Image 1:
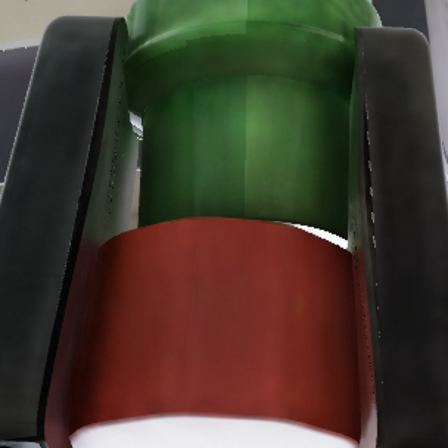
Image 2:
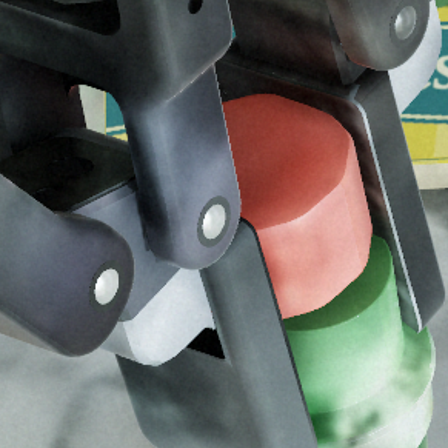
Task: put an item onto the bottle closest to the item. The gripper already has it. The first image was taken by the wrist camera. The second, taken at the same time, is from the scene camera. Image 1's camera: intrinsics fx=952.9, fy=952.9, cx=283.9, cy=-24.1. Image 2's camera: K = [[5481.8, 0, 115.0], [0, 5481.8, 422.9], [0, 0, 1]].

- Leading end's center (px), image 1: (226, 276)
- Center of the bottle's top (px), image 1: (249, 260)
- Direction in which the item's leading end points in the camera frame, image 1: [0.01, -0.76, 0.65]
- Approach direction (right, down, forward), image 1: [0.00, -0.82, 0.57]
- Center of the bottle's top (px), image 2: (303, 267)
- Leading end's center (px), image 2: (270, 253)
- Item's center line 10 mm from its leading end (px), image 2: (256, 189)
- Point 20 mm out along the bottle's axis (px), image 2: (290, 143)
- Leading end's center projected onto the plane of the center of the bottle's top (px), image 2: (272, 268)
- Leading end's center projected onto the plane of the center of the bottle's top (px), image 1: (227, 248)

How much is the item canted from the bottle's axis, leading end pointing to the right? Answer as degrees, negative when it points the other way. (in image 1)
+1

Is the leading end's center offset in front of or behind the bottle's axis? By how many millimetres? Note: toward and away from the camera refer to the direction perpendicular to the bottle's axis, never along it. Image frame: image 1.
In front, 3 mm

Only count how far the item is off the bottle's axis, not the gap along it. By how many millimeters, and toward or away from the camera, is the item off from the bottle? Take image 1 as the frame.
3 mm toward the camera.

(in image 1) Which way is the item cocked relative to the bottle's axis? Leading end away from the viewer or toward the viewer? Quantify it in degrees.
Away, 5°
